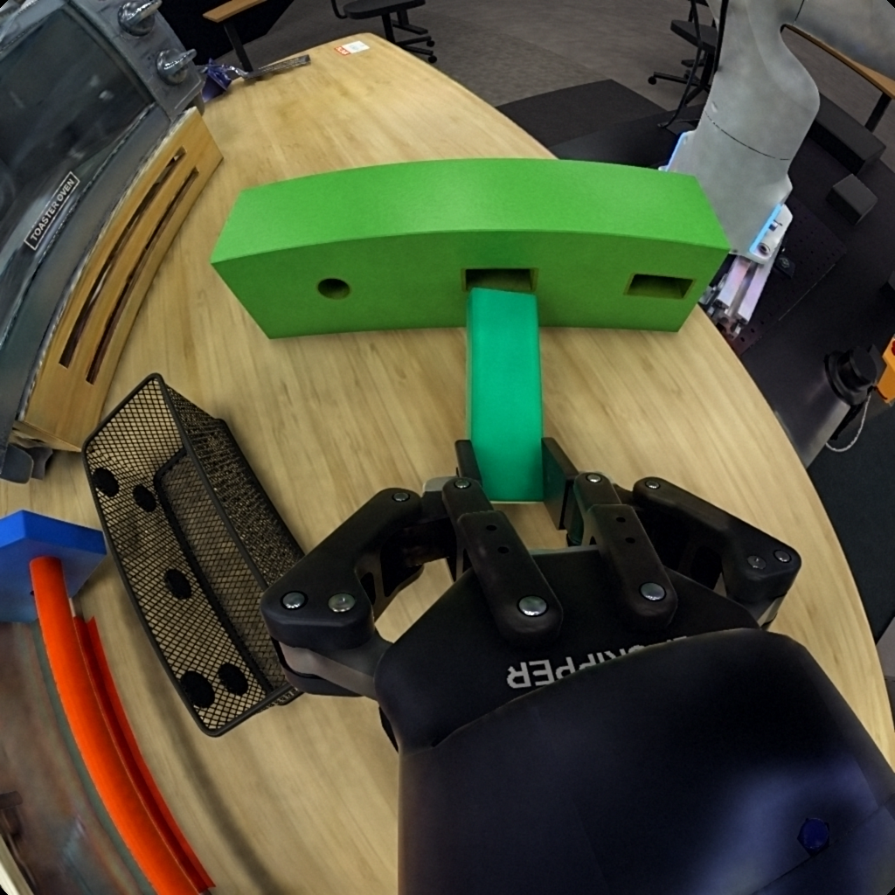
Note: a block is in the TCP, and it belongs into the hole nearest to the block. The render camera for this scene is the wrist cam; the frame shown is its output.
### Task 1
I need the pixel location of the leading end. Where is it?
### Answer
[501, 297]
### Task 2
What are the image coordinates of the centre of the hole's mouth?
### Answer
[499, 280]
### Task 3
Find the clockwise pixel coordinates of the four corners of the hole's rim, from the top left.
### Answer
[464, 269], [534, 268], [531, 290], [465, 291]
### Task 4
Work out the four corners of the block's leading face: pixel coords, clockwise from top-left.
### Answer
[472, 286], [537, 294], [527, 308], [465, 301]
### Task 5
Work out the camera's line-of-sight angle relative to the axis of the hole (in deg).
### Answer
50
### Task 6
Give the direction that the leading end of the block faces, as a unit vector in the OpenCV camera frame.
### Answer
[0.02, -0.98, 0.18]
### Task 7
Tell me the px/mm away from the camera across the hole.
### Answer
1.4
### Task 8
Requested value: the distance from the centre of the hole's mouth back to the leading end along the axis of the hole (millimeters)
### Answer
9.1
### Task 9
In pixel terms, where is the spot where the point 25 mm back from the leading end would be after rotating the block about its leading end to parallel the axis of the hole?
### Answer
[503, 344]
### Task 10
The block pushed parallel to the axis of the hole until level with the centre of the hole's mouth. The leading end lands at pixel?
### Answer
[500, 282]
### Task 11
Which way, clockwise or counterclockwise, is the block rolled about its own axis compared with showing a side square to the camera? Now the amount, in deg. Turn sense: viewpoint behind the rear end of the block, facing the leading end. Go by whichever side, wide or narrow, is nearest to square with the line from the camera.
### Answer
16° clockwise
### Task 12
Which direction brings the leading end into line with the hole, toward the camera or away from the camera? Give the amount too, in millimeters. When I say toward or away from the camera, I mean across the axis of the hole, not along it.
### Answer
1.9 mm toward
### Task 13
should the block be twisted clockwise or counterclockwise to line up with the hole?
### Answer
counterclockwise
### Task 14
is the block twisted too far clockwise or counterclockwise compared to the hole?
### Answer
clockwise
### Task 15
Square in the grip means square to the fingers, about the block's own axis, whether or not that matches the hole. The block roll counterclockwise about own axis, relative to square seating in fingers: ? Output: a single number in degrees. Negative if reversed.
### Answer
-6
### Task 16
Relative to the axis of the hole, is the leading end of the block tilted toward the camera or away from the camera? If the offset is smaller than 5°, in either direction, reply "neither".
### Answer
toward
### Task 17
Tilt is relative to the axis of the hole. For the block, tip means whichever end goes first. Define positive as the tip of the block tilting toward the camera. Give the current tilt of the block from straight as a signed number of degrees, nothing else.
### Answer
8
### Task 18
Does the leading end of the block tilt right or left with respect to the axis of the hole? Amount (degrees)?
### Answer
1° right
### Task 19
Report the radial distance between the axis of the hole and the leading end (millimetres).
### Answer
1.9
